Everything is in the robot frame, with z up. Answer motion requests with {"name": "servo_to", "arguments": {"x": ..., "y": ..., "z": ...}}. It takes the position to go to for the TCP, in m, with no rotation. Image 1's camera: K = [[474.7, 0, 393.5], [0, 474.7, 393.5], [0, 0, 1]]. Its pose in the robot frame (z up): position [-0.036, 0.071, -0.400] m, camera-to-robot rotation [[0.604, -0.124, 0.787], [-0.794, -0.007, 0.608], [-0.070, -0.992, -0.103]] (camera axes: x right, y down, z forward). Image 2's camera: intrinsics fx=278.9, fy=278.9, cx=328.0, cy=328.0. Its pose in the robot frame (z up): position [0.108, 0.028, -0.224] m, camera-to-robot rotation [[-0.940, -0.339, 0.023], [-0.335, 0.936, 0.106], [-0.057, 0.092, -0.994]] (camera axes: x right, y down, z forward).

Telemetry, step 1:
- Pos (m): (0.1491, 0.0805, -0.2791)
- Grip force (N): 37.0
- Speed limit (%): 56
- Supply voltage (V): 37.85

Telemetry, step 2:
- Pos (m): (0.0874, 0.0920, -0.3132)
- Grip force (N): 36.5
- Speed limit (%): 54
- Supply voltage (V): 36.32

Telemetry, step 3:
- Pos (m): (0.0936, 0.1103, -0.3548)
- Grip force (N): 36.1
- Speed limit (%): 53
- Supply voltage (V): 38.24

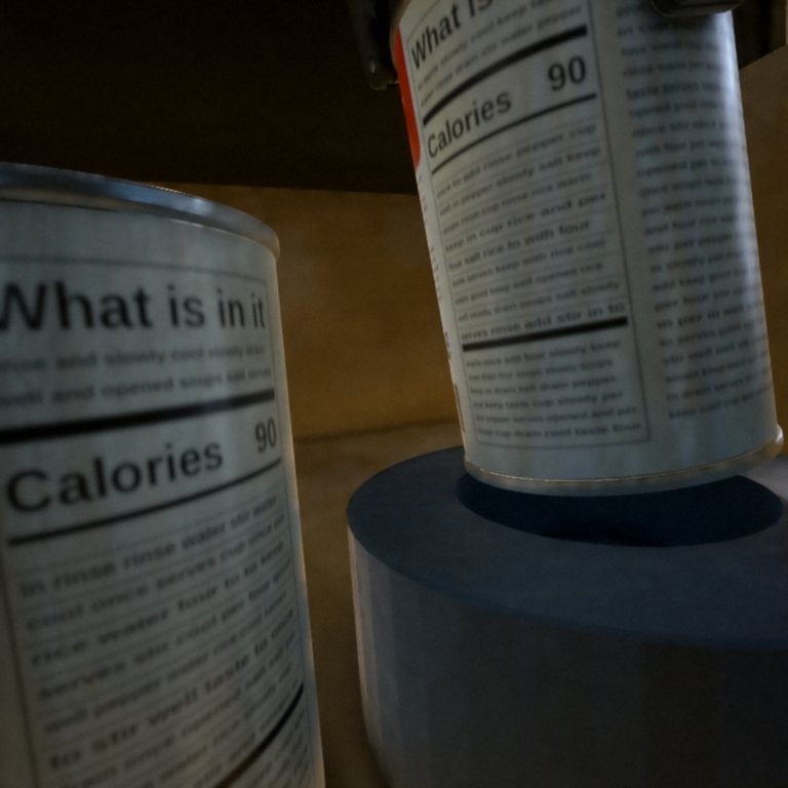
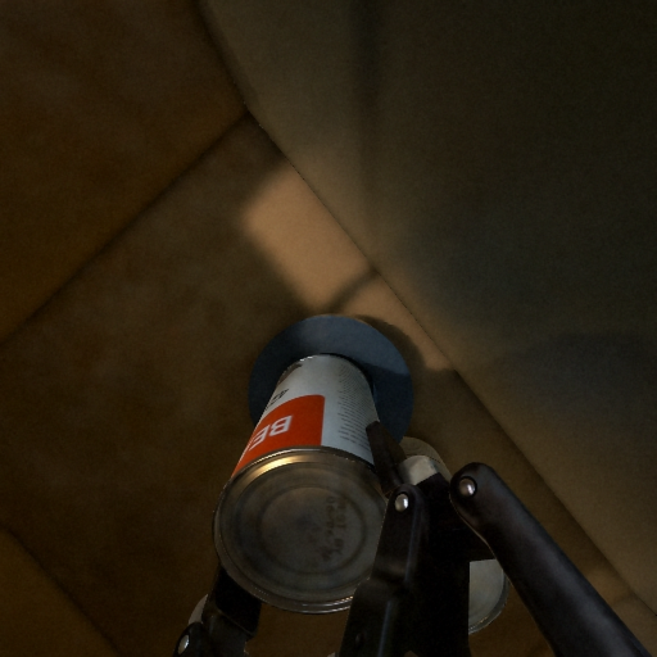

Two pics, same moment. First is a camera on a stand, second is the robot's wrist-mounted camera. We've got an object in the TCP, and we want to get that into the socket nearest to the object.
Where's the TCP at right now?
(0.0936, 0.1103, -0.3548)
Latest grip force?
36.1 N
